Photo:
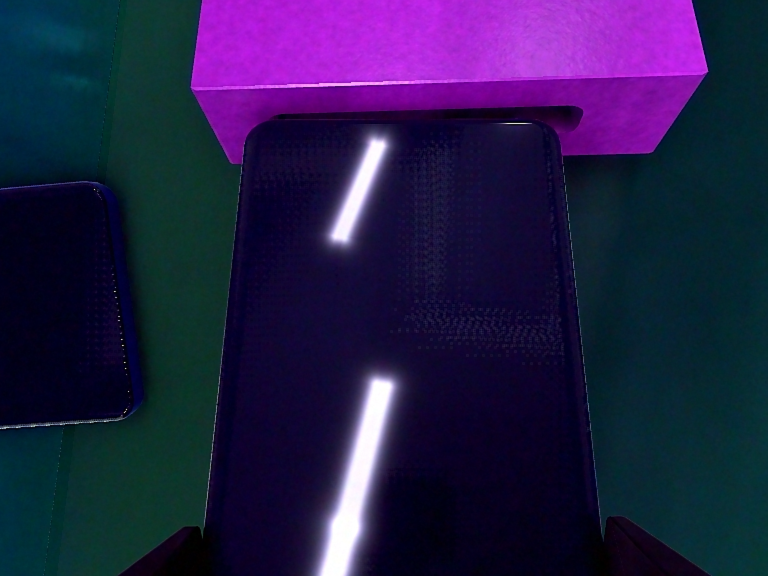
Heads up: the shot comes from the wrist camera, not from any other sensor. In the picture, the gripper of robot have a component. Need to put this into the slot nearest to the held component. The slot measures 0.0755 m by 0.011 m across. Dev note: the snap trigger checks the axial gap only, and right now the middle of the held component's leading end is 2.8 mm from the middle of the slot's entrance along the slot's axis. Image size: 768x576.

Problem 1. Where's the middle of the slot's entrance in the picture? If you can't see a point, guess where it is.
(423, 123)

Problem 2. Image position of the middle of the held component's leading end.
(401, 125)

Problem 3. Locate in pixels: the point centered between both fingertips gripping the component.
(399, 549)

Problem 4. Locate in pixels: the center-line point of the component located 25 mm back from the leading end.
(401, 221)

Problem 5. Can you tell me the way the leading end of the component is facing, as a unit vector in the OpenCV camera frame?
[0.01, -0.94, 0.34]

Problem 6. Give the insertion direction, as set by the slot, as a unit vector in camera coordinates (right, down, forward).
[0.00, -0.94, 0.34]

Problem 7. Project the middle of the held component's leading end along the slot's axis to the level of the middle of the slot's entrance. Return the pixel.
(401, 115)

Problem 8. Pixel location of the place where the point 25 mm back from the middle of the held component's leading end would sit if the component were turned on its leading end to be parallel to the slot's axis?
(402, 220)

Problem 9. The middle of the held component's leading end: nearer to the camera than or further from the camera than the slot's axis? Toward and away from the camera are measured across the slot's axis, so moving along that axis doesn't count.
Nearer

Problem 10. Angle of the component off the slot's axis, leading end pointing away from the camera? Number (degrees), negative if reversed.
0

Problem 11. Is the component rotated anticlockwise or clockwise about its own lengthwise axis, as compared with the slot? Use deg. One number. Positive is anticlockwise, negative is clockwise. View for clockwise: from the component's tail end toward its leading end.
-1

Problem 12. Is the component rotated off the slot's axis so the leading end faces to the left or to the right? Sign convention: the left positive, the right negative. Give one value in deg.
-1

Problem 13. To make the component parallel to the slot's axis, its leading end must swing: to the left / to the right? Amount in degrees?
1 degree left
